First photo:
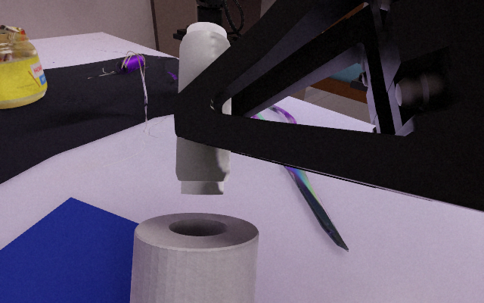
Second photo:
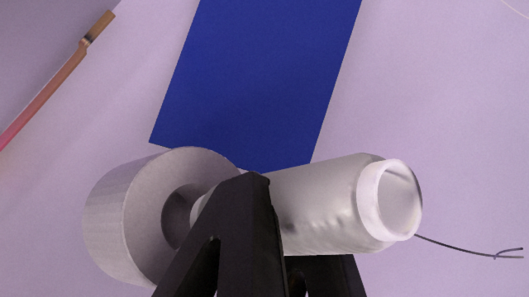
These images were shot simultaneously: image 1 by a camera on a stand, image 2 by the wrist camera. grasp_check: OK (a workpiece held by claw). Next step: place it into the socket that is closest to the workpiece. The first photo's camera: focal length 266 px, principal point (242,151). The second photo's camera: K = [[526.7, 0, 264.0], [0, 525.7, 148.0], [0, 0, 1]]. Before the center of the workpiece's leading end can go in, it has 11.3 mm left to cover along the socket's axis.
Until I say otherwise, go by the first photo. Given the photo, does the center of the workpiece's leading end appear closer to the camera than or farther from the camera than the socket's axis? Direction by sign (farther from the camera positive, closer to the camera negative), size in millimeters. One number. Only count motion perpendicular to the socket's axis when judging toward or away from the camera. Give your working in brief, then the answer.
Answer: The first photo: leading end at (202,194), socket at (199,226)
The second photo: leading end at (213,220), socket at (194,219)
Let g be the gap along the axis, d the offset away from the first photo's camera, and s the offset to the right in the first photo
s ≈ 0.4 mm
In the first photo it looks 10.7 mm out along the axis: 0.96 g + 0.28 d = 10.7
In the second photo it looks 4.7 mm out along the axis: 0.44 g + 0.89 d + 0.12 s = 4.7
Solving: g = 11.2 mm, d = -0.3 mm
Final answer: -0.3
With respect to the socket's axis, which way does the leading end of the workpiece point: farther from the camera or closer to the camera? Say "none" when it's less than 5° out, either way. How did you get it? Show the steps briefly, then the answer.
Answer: If it were straight, the workpiece would be seen about 80° from end-on
It's seen about 87° from end-on
Its back end leans 87 - 80 = 7° farther from the camera, so its leading end points closer to the camera
Final answer: closer
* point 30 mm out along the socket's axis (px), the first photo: (204,139)
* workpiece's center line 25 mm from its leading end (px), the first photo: (204,121)
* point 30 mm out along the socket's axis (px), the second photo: (253,217)
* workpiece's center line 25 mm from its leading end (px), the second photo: (276,213)
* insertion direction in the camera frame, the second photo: [-0.55, 0.13, 0.82]
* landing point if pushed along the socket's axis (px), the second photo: (193,221)
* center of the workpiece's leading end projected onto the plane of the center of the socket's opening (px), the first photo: (200,227)
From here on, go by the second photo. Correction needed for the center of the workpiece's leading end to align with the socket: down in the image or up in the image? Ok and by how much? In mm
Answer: 0.5 mm up
